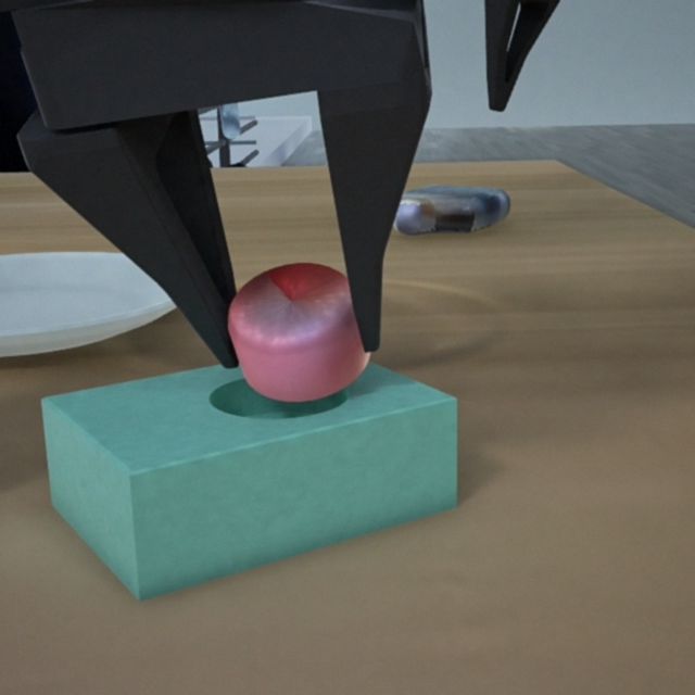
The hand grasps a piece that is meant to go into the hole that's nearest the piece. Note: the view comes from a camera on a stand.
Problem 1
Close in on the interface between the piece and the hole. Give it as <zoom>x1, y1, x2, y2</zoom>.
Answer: <zoom>130, 120, 490, 480</zoom>
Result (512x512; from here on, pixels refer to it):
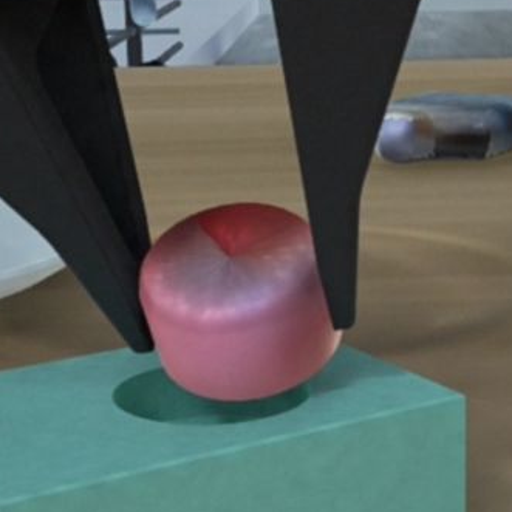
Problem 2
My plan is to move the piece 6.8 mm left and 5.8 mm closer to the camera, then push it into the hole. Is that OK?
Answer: No. Swing the piece's tail end 9.9° right and 25.4° farther from the camera, pivoting on its leading end. Then make that move, and guide it straight in.
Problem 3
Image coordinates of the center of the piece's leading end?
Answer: (250, 333)
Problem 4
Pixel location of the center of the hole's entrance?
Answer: (212, 391)
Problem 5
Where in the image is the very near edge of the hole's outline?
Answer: (212, 425)
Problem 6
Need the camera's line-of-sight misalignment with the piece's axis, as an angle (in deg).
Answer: 49.1
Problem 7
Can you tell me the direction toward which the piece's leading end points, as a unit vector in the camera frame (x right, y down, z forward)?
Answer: [0.17, 0.74, 0.66]
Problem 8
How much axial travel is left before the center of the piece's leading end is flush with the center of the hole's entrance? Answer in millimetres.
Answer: 8.2 mm
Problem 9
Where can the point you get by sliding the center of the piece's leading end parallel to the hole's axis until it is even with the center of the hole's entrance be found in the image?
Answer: (251, 379)
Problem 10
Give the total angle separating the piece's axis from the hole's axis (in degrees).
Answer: 27.2
